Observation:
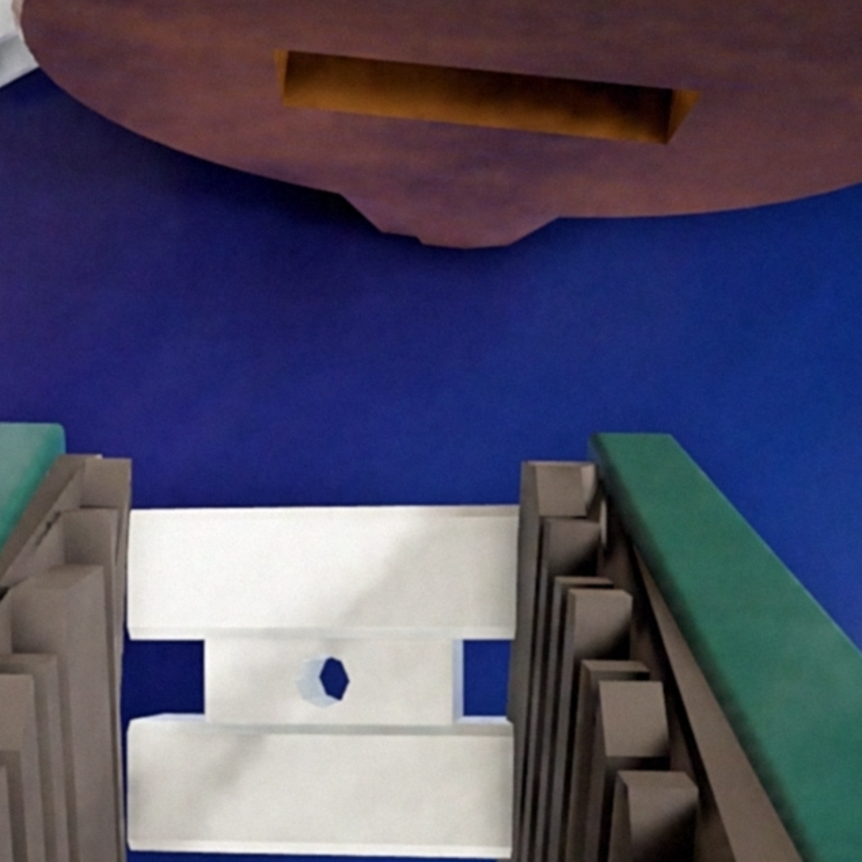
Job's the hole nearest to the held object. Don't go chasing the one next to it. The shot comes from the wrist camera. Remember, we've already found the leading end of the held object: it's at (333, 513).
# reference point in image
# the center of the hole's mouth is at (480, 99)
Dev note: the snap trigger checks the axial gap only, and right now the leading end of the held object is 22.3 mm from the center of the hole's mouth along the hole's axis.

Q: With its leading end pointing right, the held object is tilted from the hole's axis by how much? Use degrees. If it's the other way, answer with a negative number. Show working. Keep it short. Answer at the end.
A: Leading end at (333, 513)
10 mm back along its center line: (333, 703)
If it were straight, that would be at (313, 702)
The difference has a component of 20.6 px right
At about 19.05 px/mm, that's 20.6 / 19.05 = 1.1 mm
Its rear end leans asin(1.1 / 10) = 6° that way, so its leading end points left
Answer: -6
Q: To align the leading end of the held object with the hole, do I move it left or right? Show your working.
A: Leading end at (333, 513), hole at (480, 99)
Gap along the axis ≈ 22.3 mm
Pushed straight in, it lands at (379, 88)
Its miss has a component of 101.8 px left
Scale that way ≈ 19.12 px/mm
Offset = 101.8 / 19.12 = 5.3 mm
Answer: Right
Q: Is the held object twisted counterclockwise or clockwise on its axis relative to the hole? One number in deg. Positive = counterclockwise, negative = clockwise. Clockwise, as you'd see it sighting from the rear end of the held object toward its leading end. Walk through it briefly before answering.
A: Across its leading end, its midline runs from (148, 515) to (525, 510)
Matched to the hole, that would run from (143, 513) to (524, 512)
So it's rolled about 8° counterclockwise
Answer: +8
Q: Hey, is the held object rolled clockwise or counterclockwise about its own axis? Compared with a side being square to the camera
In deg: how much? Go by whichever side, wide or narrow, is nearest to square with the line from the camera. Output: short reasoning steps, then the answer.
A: Across its leading end, its midline runs from (148, 515) to (525, 510)
Square to the camera, that would run from (143, 513) to (524, 512)
So it's rolled about 9° counterclockwise
Answer: Counterclockwise, 9 deg
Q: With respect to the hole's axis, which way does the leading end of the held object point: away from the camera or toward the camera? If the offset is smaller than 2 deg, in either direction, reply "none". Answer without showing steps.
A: none
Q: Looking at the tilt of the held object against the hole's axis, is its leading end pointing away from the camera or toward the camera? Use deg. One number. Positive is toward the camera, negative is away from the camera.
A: -2
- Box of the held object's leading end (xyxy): [128, 504, 527, 520]
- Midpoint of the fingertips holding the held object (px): (321, 662)
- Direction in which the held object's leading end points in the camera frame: [0.00, -1.00, 0.02]
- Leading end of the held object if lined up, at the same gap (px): (434, 523)
